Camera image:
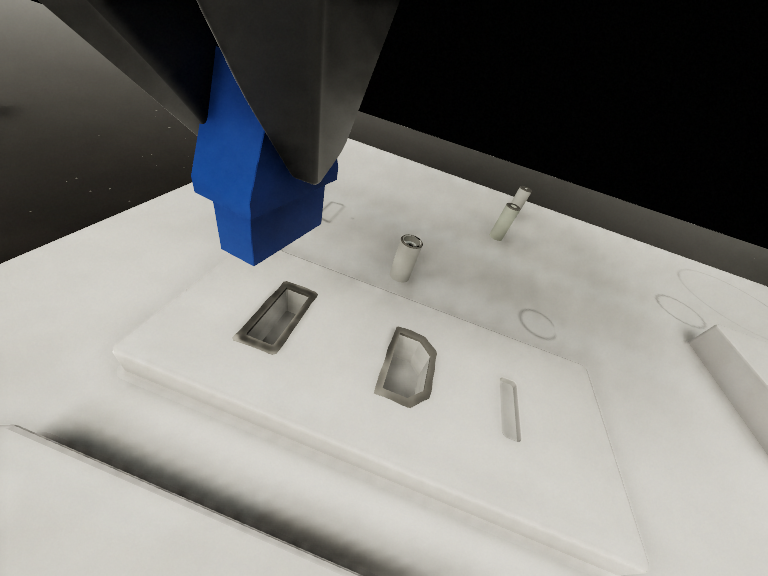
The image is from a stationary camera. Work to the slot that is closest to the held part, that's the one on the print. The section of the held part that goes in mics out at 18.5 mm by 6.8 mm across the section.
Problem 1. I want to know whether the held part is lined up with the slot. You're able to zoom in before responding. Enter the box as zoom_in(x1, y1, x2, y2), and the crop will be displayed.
zoom_in(60, 50, 480, 470)
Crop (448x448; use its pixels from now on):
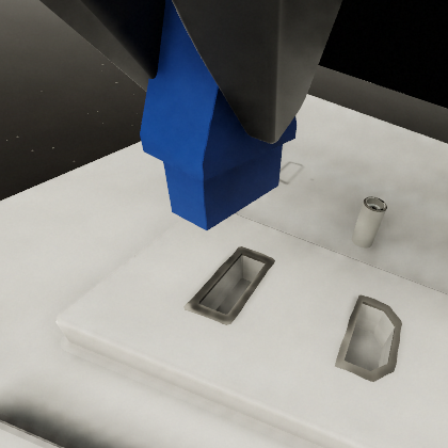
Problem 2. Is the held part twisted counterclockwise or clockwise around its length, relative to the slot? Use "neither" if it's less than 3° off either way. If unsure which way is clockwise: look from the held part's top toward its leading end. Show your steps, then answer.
Across its leading end, its midline runs from (215, 189) to (247, 205)
Matched to the slot, that would run from (213, 190) to (249, 203)
So it's rolled about 10° clockwise
Answer: Clockwise
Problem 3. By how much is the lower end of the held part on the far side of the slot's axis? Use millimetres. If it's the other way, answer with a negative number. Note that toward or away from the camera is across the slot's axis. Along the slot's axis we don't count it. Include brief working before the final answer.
Leading end at (231, 197), slot at (235, 281)
Gap along the axis ≈ 29.8 mm
Pushed straight in, it lands at (232, 302)
Its miss has a component of 21.4 px closer to the camera
Scale that way ≈ 3.2 px/mm
Offset = 21.4 / 3.2 = 6.7 mm
Answer: -6.7
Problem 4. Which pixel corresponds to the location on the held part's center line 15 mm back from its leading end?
(229, 107)
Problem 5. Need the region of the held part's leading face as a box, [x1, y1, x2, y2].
[171, 171, 279, 231]
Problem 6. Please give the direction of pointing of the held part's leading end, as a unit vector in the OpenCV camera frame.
[-0.23, 0.72, 0.65]
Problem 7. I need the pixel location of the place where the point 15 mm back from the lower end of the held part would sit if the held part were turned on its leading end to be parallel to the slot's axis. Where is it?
(230, 107)
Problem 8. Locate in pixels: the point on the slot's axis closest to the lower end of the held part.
(235, 176)
